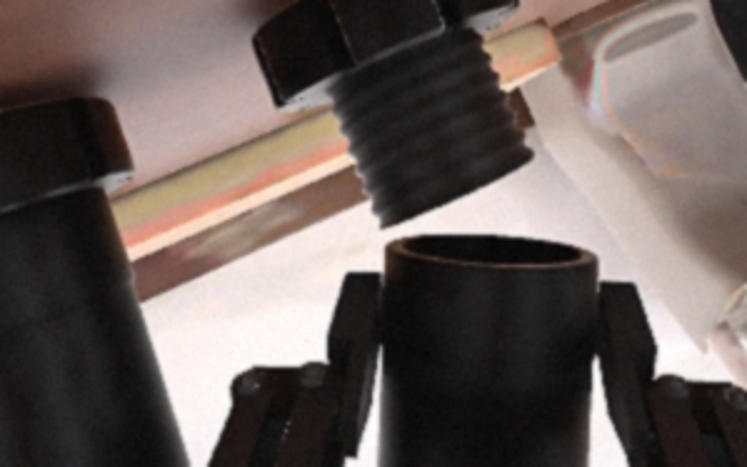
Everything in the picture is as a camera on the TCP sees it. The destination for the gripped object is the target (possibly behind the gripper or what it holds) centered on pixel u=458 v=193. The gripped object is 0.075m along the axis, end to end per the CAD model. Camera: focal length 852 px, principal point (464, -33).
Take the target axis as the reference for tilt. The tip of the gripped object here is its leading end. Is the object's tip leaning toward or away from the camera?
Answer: It's leaning toward the camera.

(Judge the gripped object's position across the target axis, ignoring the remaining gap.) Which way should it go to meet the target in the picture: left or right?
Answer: Left

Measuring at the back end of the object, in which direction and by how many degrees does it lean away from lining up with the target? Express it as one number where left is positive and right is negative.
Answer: +26°

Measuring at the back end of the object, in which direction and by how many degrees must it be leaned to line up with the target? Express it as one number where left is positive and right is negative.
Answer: -26°
